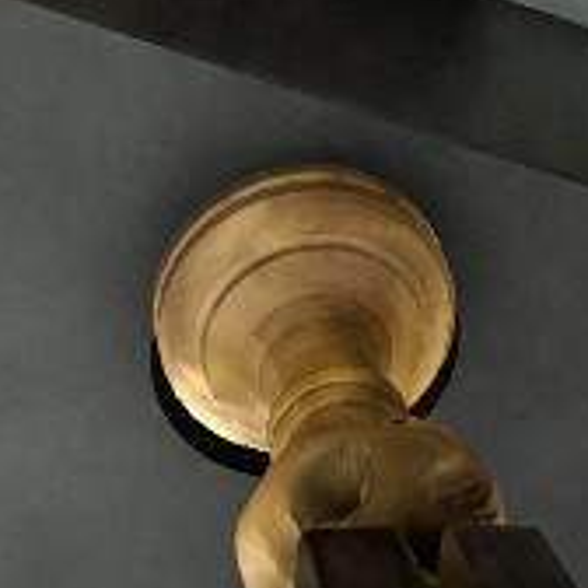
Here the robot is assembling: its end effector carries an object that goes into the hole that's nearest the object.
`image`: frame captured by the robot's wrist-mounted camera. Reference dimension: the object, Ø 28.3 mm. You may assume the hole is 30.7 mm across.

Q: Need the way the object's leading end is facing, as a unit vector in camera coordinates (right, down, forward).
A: [-0.03, -0.57, 0.82]

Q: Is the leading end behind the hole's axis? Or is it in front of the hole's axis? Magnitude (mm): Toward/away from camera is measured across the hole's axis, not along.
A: In front, 7.0 mm

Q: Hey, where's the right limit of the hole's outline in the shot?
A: (457, 304)

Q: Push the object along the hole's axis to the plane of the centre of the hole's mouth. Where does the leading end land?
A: (296, 290)

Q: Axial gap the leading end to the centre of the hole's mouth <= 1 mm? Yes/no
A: Yes

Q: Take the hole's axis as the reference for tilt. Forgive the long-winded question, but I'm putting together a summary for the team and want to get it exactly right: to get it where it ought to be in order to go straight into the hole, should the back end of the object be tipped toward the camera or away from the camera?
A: Away

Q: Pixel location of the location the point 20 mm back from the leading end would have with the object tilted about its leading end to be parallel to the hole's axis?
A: (330, 404)

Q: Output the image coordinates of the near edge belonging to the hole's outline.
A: (265, 219)

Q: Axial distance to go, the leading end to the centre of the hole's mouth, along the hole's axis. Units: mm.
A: 0.7 mm

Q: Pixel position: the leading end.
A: (297, 294)

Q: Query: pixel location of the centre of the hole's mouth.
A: (304, 351)
